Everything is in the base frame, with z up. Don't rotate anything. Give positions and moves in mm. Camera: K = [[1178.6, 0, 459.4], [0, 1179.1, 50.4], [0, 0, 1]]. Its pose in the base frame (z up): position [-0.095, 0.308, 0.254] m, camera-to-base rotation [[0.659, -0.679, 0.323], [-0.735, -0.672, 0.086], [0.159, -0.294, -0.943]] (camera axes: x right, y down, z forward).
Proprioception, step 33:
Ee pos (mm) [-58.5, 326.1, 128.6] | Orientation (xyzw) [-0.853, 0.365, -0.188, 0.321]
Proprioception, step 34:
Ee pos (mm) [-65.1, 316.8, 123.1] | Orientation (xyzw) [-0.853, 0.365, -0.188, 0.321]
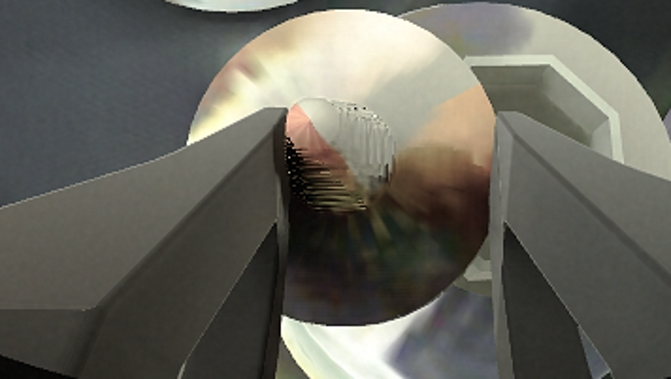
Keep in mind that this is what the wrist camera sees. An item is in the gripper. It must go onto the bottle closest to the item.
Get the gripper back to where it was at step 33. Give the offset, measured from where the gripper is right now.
[6.6, 9.3, 5.5]
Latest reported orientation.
[-0.853, 0.365, -0.188, 0.321]
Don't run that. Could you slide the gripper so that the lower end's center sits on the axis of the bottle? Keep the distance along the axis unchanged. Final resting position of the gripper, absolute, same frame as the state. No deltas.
[-47.2, 302.8, 123.1]
